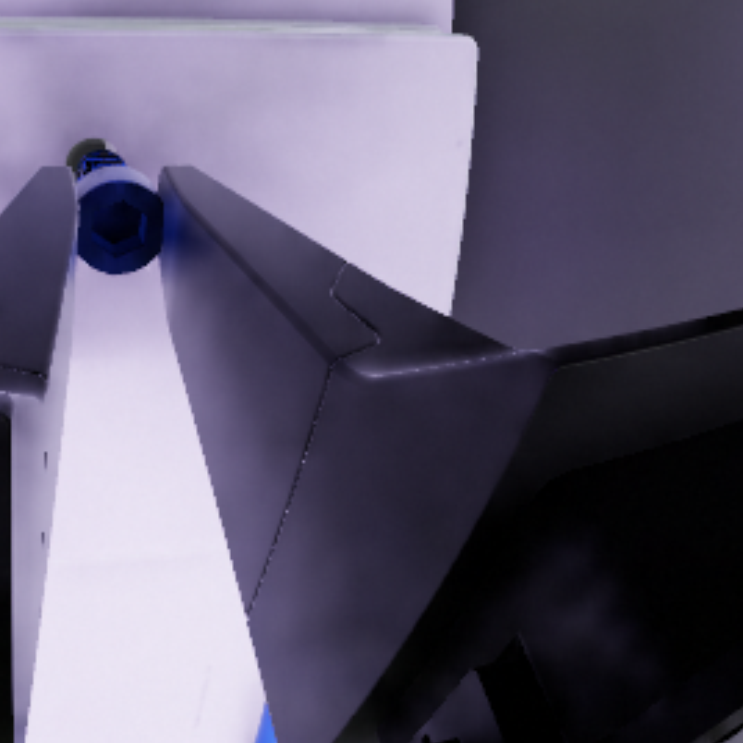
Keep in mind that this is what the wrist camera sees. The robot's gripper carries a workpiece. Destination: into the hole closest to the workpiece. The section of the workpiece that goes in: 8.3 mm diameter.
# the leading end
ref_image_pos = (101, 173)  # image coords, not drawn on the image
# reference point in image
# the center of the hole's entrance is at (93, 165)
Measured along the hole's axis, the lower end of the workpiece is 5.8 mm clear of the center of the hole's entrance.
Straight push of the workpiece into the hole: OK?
Not yet. Tilt the workpiece's back end 6 deg right, pivoting on its leading end. Then guide it straight in.
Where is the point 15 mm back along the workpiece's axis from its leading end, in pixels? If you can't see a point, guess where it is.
(108, 200)
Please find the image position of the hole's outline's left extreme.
(66, 165)
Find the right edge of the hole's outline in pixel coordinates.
(119, 164)
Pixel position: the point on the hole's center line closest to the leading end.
(99, 172)
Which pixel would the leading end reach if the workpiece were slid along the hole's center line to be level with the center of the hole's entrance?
(95, 166)
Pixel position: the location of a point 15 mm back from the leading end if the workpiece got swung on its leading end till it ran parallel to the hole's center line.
(119, 196)
